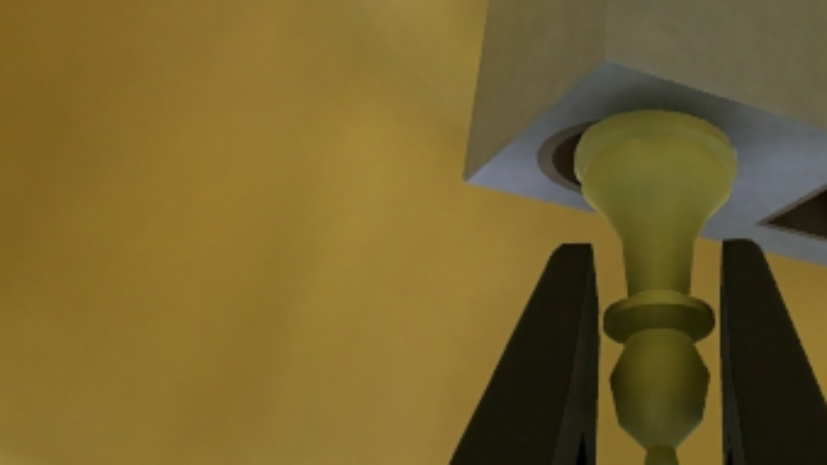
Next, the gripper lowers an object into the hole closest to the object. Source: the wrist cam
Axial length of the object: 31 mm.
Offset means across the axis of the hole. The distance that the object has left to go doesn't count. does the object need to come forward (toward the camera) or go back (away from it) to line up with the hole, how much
back, 8.2 mm
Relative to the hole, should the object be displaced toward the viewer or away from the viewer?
Away from the viewer
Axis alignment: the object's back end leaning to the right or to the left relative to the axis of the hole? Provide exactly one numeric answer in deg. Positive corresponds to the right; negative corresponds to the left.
0
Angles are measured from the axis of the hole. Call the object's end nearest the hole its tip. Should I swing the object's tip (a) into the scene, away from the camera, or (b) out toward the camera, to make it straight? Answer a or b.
b
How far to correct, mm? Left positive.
2.1 mm
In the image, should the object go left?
Yes
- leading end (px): [657, 153]
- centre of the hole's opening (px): [636, 163]
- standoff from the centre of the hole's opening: 2.7 mm
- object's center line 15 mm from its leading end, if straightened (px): [654, 300]
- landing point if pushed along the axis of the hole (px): [657, 129]
